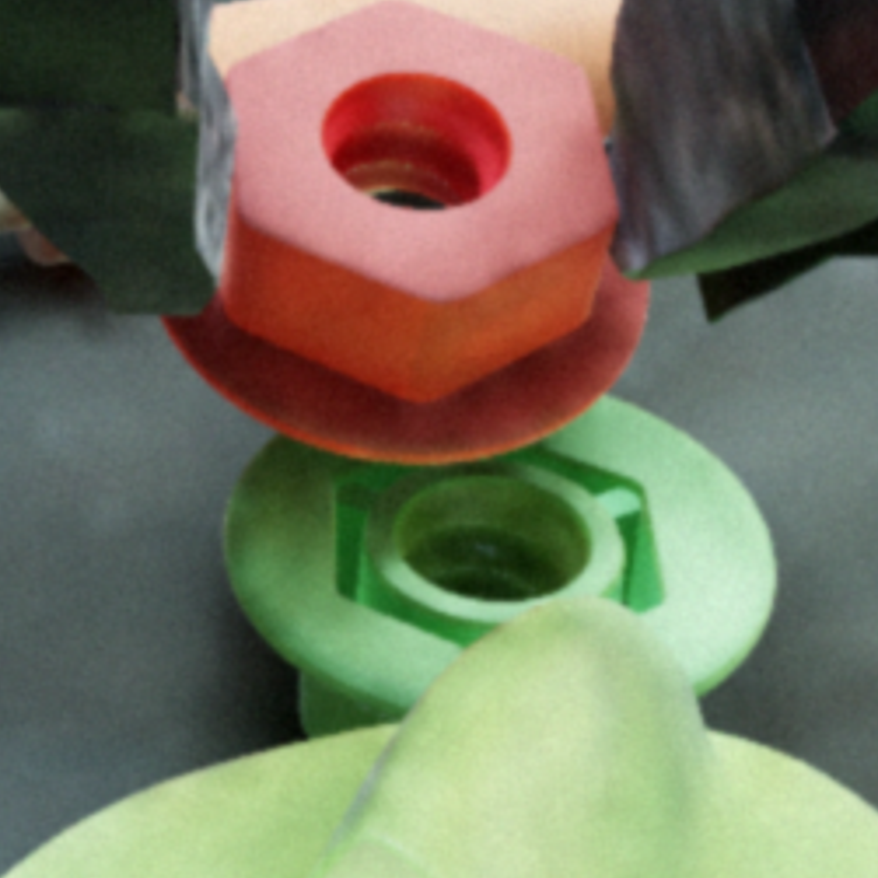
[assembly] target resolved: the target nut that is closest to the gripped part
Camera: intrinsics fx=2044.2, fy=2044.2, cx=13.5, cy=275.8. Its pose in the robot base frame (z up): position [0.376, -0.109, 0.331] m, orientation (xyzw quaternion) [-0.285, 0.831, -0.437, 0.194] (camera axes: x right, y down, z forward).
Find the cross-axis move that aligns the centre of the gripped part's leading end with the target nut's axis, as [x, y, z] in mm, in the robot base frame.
[-15.0, 11.9, 0.0]

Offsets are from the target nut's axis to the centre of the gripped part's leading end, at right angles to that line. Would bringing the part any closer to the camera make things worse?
No

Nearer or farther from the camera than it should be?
farther

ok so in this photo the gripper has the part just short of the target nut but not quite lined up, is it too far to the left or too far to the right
too far to the left

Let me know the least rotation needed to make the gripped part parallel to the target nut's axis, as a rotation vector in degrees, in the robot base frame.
[11, 14, 0]

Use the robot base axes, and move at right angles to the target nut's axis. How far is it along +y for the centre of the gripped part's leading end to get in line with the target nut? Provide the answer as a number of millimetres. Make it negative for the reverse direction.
+11.9

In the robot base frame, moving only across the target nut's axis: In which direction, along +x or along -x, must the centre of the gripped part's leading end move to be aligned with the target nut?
-x

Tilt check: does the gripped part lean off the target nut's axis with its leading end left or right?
Left

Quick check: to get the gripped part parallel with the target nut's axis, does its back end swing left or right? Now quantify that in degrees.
Left, 6.4 degrees

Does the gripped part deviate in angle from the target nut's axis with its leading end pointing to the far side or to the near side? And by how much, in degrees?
Far side, 16.5 degrees

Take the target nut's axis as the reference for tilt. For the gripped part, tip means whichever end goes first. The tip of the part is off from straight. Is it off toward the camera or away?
away

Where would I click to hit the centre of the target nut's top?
(492, 523)

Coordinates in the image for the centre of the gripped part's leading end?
(391, 266)

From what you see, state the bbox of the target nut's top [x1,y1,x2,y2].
[224, 366, 776, 717]

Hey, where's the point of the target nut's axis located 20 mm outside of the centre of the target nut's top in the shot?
(510, 261)

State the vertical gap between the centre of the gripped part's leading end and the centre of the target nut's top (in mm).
7.9 mm

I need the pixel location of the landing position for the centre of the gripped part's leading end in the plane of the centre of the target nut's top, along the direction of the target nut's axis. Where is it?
(388, 358)

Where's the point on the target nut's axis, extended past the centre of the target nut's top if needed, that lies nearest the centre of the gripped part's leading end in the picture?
(499, 425)
